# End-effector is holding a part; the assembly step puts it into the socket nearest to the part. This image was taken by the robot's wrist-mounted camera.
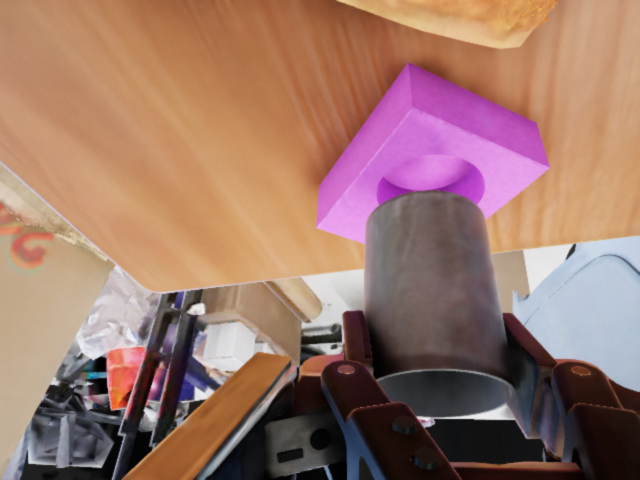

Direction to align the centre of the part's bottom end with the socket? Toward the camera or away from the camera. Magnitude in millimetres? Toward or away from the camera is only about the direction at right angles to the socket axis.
away, 14 mm

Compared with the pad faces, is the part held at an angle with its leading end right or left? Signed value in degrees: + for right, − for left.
3

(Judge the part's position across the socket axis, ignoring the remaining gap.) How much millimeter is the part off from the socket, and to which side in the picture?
3 mm to the left

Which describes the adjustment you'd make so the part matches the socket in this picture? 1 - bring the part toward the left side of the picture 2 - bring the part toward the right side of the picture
2

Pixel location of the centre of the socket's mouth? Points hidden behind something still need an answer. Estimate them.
(429, 193)

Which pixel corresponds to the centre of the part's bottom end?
(424, 228)

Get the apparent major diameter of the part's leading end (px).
121 px

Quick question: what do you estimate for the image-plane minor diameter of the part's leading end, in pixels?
70 px

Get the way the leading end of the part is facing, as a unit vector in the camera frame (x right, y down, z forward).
[0.06, -0.82, 0.57]

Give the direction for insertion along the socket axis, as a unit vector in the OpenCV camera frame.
[0.05, -0.81, 0.59]

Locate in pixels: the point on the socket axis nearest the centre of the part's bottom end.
(435, 248)

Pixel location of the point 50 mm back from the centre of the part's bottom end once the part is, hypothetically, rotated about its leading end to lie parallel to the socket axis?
(435, 357)

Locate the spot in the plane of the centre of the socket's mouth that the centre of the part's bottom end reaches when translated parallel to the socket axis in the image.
(419, 171)
